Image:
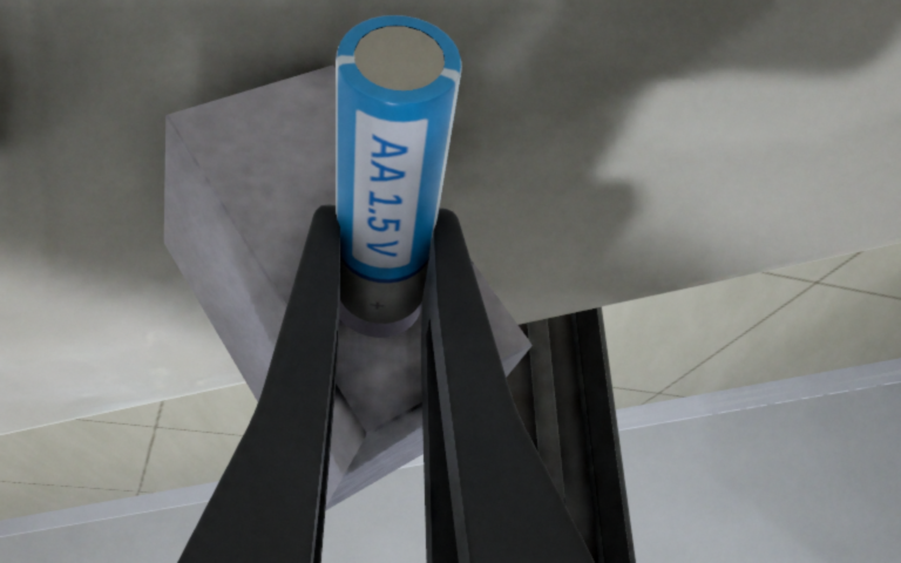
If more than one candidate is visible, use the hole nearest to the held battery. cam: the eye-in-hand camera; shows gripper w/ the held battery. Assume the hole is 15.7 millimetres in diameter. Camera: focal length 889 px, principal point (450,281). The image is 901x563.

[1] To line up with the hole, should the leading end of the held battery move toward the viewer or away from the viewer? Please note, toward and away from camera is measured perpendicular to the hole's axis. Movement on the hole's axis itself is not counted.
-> away
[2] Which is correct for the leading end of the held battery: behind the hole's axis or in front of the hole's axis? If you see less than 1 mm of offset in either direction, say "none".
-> in front
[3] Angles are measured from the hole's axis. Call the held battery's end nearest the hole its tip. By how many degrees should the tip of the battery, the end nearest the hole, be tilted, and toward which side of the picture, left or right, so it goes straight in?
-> 10° to the left
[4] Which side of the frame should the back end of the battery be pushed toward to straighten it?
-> Right
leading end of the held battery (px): (380,290)
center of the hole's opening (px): (375,294)
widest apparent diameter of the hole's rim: 96 px
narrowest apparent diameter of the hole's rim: 81 px
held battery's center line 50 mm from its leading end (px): (399,57)
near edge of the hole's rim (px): (359,333)
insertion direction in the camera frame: [-0.28, 0.49, 0.83]
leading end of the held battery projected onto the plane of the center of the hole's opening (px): (374,305)
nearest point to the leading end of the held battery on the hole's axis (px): (382,280)
